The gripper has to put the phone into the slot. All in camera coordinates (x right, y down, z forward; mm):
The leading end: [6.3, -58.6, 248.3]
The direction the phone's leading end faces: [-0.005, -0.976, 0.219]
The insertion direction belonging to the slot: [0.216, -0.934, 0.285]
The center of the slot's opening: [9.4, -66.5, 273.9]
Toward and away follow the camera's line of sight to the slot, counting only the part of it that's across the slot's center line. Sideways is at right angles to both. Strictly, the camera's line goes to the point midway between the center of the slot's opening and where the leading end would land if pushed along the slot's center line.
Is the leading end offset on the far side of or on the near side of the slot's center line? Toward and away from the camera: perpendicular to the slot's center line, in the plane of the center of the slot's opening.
Near side

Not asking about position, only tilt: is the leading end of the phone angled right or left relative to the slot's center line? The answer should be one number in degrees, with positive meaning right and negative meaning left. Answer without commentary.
-13

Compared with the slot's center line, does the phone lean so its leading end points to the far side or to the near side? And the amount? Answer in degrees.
3 deg to the near side
